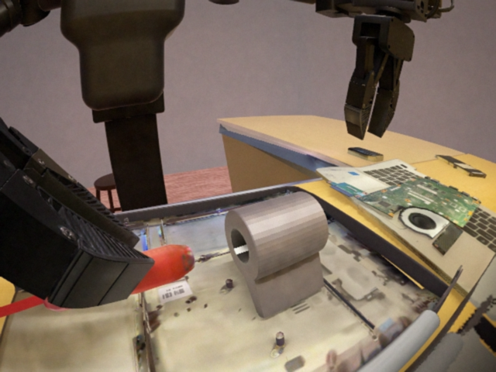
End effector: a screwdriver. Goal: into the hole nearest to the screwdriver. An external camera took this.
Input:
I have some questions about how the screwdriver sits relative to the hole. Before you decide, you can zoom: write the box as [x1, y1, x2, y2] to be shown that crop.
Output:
[130, 170, 260, 300]
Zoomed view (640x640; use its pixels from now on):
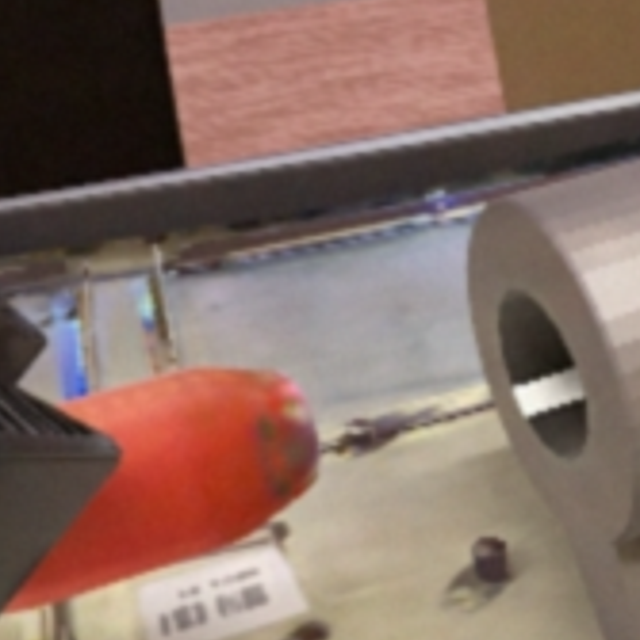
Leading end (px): (301,419)
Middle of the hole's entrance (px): (540,376)
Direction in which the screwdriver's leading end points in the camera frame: [0.78, -0.19, 0.60]
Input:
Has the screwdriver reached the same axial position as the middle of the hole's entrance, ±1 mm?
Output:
No
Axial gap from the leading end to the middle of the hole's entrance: 30.6 mm
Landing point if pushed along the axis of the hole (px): (533,349)
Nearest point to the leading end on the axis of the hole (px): (310,448)
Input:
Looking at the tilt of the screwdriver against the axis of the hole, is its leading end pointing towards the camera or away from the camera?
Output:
Away
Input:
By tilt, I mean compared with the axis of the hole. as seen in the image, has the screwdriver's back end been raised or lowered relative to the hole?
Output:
it's been lowered.
